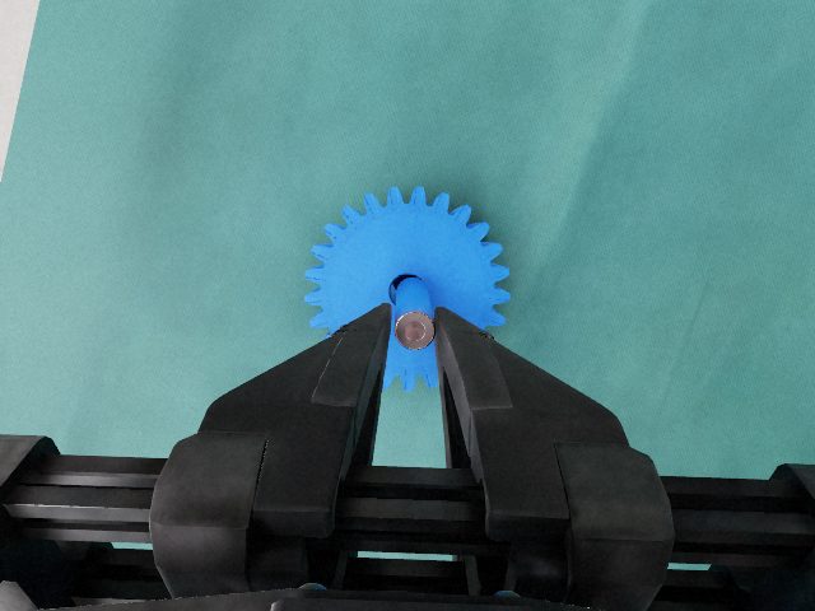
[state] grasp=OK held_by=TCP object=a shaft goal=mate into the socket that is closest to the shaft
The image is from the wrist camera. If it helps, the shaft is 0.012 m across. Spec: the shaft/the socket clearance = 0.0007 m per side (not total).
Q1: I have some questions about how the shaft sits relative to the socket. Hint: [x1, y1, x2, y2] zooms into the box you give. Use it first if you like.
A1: [340, 210, 470, 340]
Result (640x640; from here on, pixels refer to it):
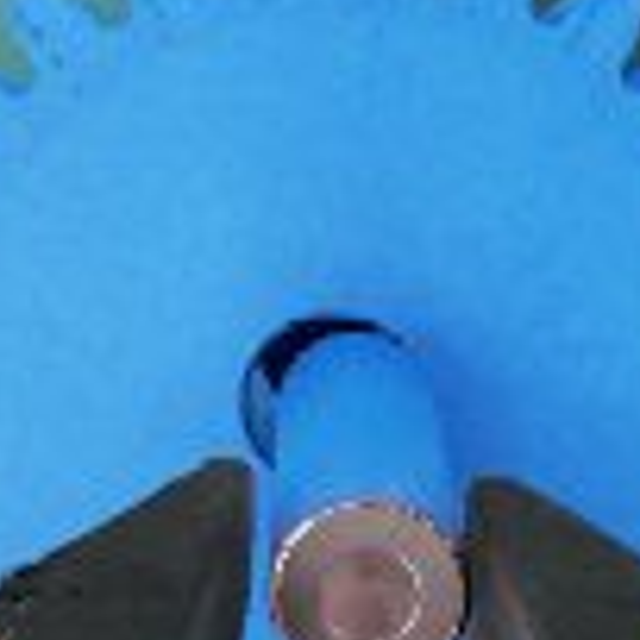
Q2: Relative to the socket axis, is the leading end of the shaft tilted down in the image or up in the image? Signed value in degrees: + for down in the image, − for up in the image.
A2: -5.8
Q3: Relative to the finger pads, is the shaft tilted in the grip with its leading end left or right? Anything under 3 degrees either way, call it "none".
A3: none
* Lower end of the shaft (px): [355, 407]
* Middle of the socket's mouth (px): [332, 403]
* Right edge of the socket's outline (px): [418, 403]
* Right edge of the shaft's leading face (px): [432, 407]
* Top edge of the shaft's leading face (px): [355, 331]
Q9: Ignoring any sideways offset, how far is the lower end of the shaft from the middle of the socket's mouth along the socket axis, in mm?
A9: Can't tell exactly from nearly end-on: about 0 to 13 mm. A side view would settle it.
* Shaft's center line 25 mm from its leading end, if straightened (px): [362, 451]
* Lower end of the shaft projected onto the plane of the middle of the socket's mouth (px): [354, 401]
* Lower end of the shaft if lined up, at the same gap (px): [333, 408]
